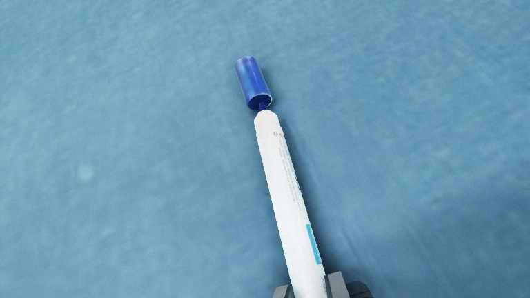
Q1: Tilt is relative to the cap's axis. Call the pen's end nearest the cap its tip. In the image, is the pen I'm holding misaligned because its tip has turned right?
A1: Yes
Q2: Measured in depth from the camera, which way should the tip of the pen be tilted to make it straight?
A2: Toward the camera
